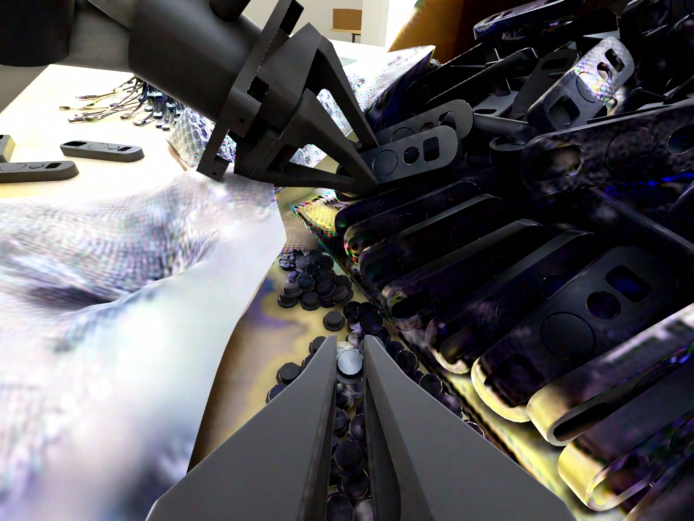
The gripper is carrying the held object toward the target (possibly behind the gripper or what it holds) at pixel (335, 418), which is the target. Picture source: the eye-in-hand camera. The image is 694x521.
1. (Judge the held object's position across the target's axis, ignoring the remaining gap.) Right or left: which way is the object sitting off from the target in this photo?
right
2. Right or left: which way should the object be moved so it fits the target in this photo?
left
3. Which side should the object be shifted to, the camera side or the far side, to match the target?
The camera side, 8 mm.
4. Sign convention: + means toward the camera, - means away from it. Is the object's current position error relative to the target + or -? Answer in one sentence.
The error is -.
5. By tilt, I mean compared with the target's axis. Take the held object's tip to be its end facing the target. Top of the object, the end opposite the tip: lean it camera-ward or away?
Away
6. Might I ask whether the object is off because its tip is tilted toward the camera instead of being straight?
No
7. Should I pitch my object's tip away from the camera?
No.
